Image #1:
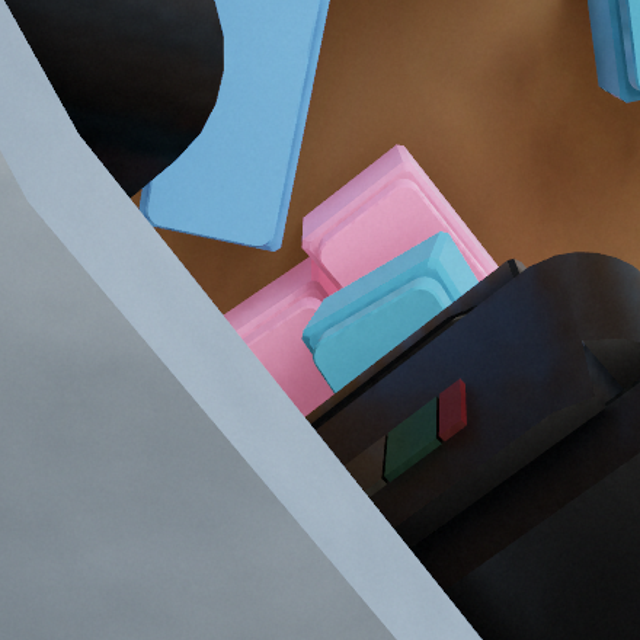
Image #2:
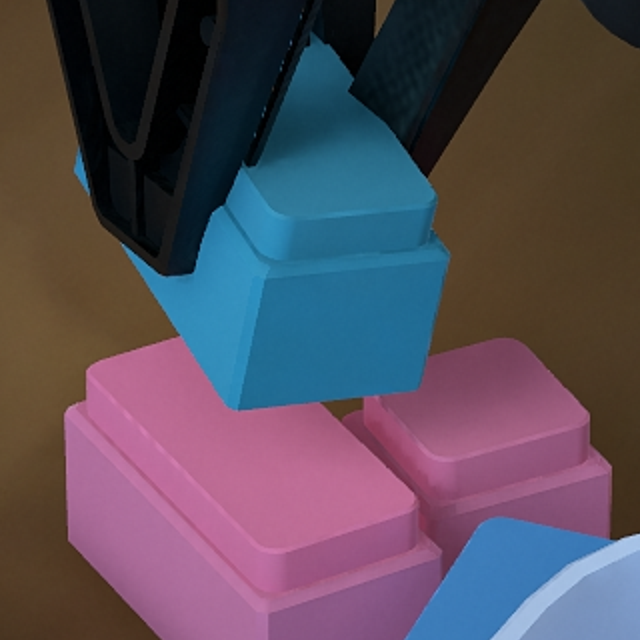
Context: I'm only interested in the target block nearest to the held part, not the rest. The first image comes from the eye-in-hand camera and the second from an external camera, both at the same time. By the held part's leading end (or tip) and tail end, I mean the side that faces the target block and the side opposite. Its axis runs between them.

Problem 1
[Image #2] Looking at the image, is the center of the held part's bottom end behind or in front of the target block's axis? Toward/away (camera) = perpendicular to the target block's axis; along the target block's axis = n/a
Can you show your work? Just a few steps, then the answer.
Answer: Image #2: leading end at [244, 278], target block at [250, 433]
Image #1: leading end at [460, 387], target block at [441, 315]
Let g be the gap along the axis, d the offset away from image #2's camera, and s the offset to the right in image #2
s ≈ -0.4 mm
In image #2 it looks 14.7 mm out along the axis: 0.83 g + 0.55 d = 14.7
In image #1 it looks 10.2 mm out along the axis: 0.3 g + 0.94 d - 0.14 s = 10.2
Solving: g = 13.4 mm, d = 6.5 mm
=> Behind
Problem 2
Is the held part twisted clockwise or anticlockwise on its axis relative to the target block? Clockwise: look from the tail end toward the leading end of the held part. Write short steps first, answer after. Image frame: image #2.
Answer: Across its leading end, its midline runs from [147, 288] to [339, 269]
Matched to the target block, that would run from [152, 295] to [334, 262]
So it's rolled about 6° clockwise
=> Clockwise
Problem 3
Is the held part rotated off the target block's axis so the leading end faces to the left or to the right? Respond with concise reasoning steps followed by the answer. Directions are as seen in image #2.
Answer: Leading end at [244, 278]
10 mm back along its center line: [262, 192]
If it were straight, that would be at [243, 188]
The difference has a component of 18.6 px to the right
At about 10.64 px/mm, that's 18.6 / 10.64 = 1.7 mm
Its tail end leans asin(1.7 / 10) = 10° that way, so its leading end points to the left
=> Left
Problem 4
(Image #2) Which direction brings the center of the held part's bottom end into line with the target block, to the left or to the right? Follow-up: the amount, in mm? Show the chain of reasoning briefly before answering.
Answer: Leading end at [244, 278], target block at [250, 433]
Gap along the axis ≈ 13.3 mm
Pushed straight on, it lands at [245, 395]
Its miss has a component of 4.2 px to the left
Scale that way ≈ 10.46 px/mm
Offset = 4.2 / 10.46 = 0.4 mm
=> Right, 0.4 mm
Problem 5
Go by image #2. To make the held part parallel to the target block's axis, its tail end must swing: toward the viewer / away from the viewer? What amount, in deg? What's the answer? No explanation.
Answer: Away, 2°
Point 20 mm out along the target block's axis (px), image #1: [455, 359]
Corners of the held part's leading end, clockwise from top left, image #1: [319, 301], [445, 227], [595, 469], [474, 533]
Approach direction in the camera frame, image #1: [-0.17, -0.34, 0.92]
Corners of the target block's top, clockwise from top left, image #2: [75, 365], [235, 316], [430, 503], [265, 557]
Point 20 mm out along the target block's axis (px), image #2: [248, 254]
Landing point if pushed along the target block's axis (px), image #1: [450, 356]
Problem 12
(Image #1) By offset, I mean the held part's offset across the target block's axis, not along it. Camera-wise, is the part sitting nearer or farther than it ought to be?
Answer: farther
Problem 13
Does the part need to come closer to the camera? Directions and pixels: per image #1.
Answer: Yes.
